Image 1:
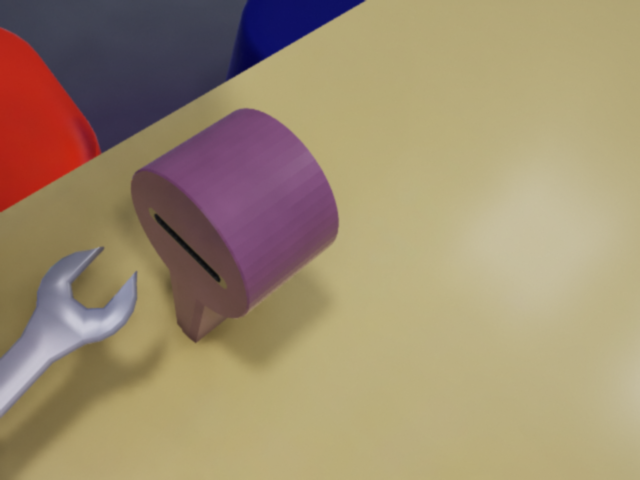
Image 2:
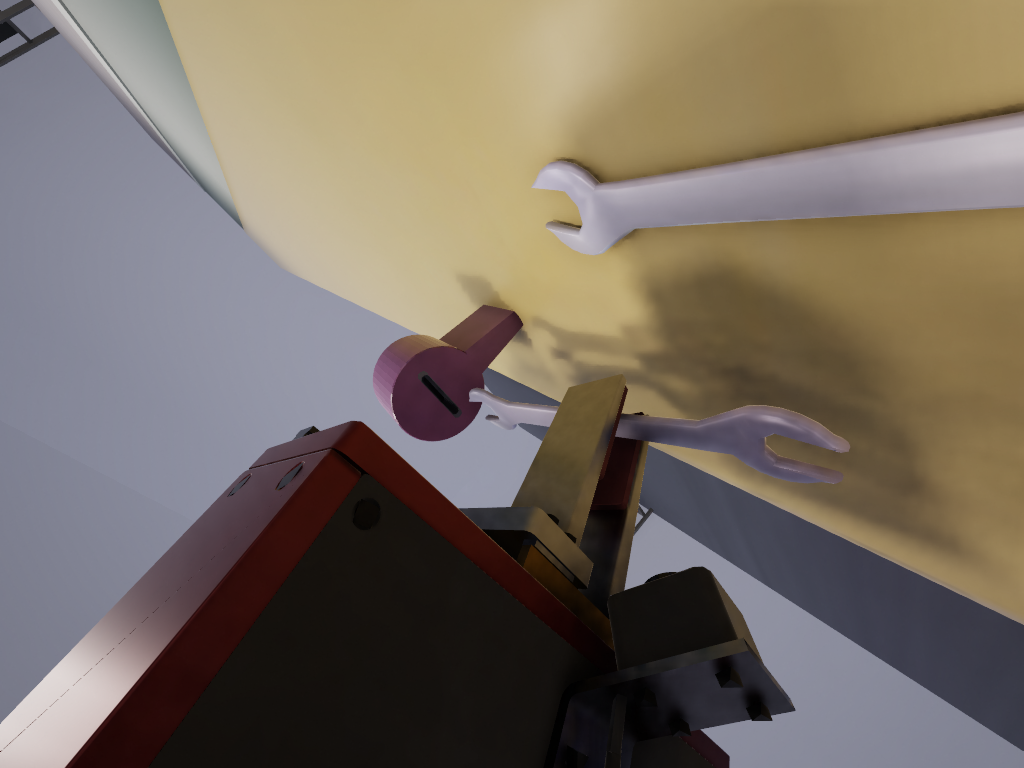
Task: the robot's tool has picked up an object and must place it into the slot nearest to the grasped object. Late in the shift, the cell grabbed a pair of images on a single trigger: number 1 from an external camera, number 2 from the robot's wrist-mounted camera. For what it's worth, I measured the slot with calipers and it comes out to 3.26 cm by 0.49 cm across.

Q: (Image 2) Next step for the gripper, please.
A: Swing the object's rear end 4° left and 13° down in the image, pivoting on its leading end. Shift the object 16.5 mm left and 6.0 mm up in the image. Then slide it straight in.
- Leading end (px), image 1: [121, 259]
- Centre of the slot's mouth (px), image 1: [186, 247]
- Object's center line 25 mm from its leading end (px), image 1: [67, 316]
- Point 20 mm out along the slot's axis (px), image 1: [136, 282]
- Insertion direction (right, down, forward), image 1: [0.68, -0.55, 0.48]
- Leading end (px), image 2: [478, 407]
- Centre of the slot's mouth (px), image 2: [440, 395]
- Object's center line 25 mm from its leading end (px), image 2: [501, 410]
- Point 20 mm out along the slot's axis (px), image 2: [454, 405]
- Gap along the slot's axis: 15.4 mm
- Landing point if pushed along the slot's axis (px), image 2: [466, 400]
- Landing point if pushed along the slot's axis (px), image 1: [158, 234]
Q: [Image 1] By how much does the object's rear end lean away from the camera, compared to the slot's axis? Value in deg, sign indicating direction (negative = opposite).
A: 7
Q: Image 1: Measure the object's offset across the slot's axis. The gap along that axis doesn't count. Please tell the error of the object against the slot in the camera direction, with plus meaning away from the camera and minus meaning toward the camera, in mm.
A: +15.0 mm
